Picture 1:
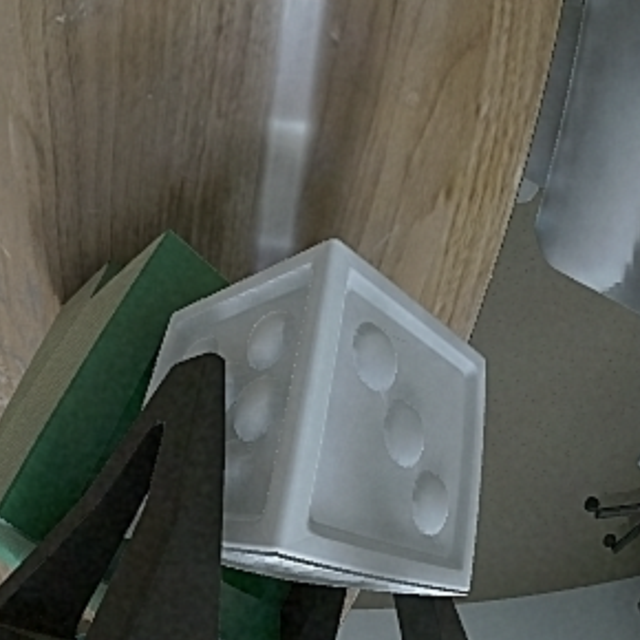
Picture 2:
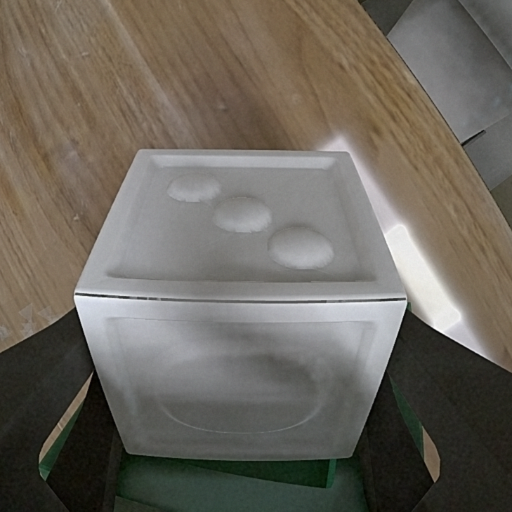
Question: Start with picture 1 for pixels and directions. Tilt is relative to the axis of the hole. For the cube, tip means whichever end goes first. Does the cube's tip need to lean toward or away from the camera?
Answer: It needs to lean toward the camera.
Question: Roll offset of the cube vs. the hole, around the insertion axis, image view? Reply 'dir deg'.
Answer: ccw 13
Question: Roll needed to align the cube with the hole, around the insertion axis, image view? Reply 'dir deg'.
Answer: cw 13
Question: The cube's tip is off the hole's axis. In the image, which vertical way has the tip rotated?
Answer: Up
